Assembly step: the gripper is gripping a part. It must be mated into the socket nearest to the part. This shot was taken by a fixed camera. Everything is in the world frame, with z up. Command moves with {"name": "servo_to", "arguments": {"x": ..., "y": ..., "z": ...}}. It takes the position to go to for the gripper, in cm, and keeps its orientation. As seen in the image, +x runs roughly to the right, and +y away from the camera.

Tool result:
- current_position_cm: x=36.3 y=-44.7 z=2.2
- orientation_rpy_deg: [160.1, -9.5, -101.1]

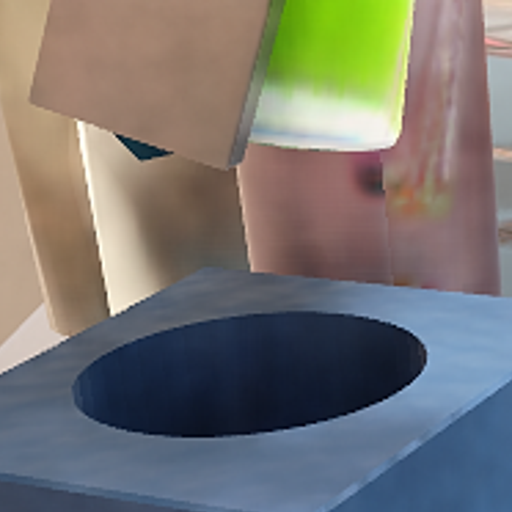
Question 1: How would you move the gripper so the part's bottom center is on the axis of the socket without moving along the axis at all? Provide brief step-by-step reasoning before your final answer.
Now at x=36.3 y=-44.7 z=2.2
Move by x=-0.1 y=0.0 z=0.0
x: 36.3 - 0.1 = 36.2
y: -44.7 + 0.0 = -44.7
z: 2.2 + 0.0 = 2.2
So: {"name": "servo_to", "arguments": {"x": 36.2, "y": -44.7, "z": 2.2}}
